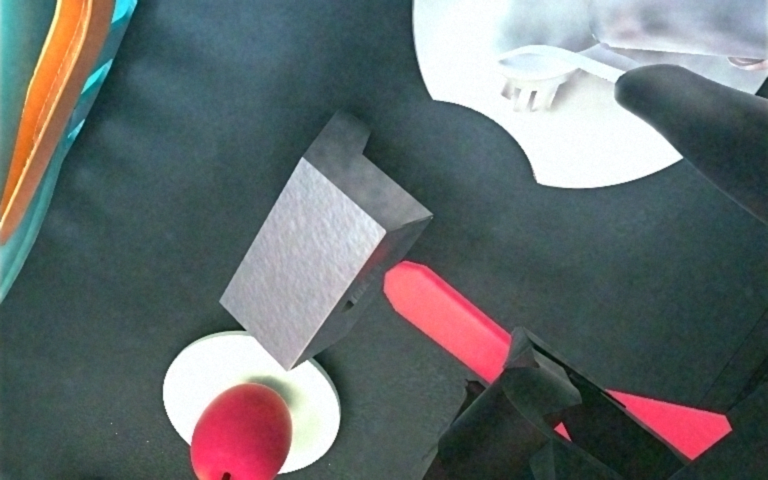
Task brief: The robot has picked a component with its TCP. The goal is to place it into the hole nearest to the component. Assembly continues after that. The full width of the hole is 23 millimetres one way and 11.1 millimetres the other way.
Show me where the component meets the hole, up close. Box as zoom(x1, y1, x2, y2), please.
zoom(260, 130, 520, 390)
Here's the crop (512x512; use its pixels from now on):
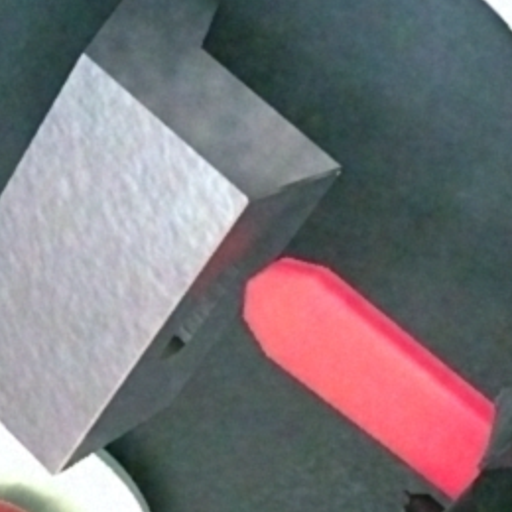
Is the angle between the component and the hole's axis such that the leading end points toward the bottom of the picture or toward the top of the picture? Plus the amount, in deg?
Down, 1°
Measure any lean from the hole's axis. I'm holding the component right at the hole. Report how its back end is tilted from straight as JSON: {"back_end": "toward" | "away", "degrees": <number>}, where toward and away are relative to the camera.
{"back_end": "toward", "degrees": 3}
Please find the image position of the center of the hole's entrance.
[201, 310]
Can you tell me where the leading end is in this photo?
[257, 276]
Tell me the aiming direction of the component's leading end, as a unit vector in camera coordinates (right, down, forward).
[-0.73, -0.62, 0.30]
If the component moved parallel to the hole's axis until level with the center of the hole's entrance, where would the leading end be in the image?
[241, 261]
